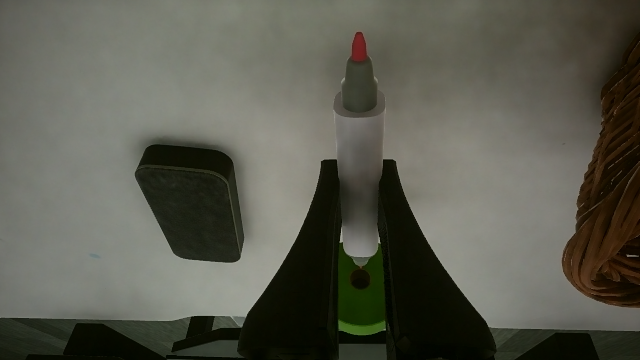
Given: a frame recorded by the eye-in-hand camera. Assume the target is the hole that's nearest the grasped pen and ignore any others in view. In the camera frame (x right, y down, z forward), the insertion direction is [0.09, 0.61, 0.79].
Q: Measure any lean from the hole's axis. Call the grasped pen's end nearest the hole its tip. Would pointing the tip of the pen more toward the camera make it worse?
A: Yes
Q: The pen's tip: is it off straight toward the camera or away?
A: Toward, by 5.9°.
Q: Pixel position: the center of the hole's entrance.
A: (360, 278)
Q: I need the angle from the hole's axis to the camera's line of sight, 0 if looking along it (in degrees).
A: 22.6 degrees
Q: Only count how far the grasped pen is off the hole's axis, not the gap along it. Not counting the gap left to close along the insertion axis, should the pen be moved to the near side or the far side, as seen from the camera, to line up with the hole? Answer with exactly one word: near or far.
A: far
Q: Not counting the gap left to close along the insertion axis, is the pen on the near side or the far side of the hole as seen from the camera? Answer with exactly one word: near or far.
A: near
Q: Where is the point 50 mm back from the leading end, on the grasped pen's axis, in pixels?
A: (360, 205)
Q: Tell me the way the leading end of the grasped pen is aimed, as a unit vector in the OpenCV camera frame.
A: [0.08, 0.69, 0.72]
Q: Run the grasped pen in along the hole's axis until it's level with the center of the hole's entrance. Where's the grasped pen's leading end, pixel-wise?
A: (360, 282)
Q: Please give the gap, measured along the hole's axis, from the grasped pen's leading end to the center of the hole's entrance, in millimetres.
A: 19 mm
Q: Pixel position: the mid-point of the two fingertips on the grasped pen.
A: (358, 171)
